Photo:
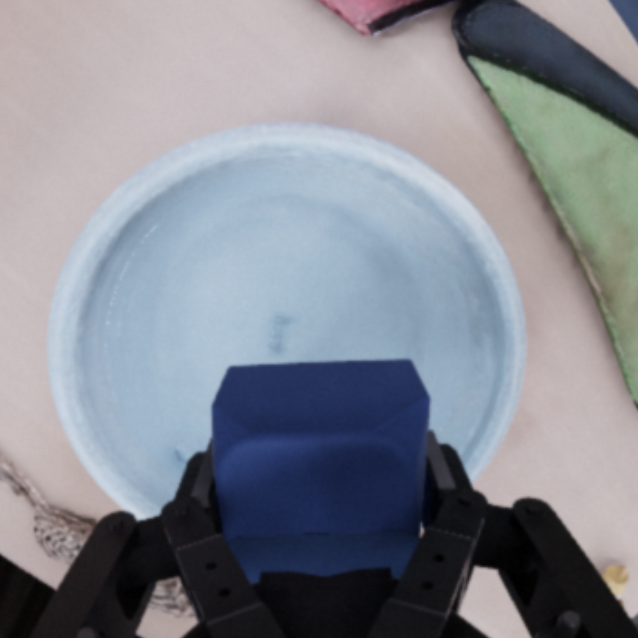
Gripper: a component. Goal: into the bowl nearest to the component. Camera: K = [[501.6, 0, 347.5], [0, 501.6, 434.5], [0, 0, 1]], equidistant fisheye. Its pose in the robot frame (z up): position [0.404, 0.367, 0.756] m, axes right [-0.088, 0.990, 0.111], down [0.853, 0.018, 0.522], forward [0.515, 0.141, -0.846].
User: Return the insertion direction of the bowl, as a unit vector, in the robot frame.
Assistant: [0.00, 0.00, -1.00]

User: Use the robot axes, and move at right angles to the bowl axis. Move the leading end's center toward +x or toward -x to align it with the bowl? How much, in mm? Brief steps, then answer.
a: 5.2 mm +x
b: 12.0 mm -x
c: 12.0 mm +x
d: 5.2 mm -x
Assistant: Move to the right ≈ -13.7 mm, along [-0.10, 0.99, 0.00]
Move away from the viewer ≈ 10.7 mm, along [0.99, 0.10, 0.00]
x: -13.7 × -0.1 + 10.7 × 0.99 = 12.0 mm
=> c

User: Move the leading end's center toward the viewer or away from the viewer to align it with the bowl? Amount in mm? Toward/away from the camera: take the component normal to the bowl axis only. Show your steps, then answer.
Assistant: Leading end at (323, 444), bowl at (287, 378)
Gap along the axis ≈ 83.2 mm
Pushed straight in, it lands at (312, 358)
Its miss has a component of 18.5 px toward the viewer
Scale that way ≈ 1.74 px/mm
Offset = 18.5 / 1.74 = 10.6 mm
=> 10.6 mm away

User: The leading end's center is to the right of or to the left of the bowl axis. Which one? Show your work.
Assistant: Leading end at (323, 444), bowl at (287, 378)
Gap along the axis ≈ 83.2 mm
Pushed straight in, it lands at (312, 358)
Its miss has a component of 26.1 px to the right
Scale that way ≈ 1.9 px/mm
Offset = 26.1 / 1.9 = 13.7 mm
=> right

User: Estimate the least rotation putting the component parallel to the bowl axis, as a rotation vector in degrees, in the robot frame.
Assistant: [-3, 2, 0]

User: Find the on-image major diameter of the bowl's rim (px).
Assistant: 414

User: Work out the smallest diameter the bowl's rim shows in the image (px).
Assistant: 382

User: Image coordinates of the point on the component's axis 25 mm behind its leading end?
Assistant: (324, 481)

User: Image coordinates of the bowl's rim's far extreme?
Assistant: (301, 538)

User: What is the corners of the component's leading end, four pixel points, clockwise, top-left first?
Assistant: (227, 365), (411, 358), (404, 509), (247, 516)

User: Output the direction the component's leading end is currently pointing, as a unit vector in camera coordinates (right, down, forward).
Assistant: [-0.06, -0.48, 0.87]

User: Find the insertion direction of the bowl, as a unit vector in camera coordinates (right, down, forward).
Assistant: [-0.11, -0.52, 0.85]

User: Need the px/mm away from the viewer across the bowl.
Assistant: 1.7

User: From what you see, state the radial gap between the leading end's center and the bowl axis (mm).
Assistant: 17.4

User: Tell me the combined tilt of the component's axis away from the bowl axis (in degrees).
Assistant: 4
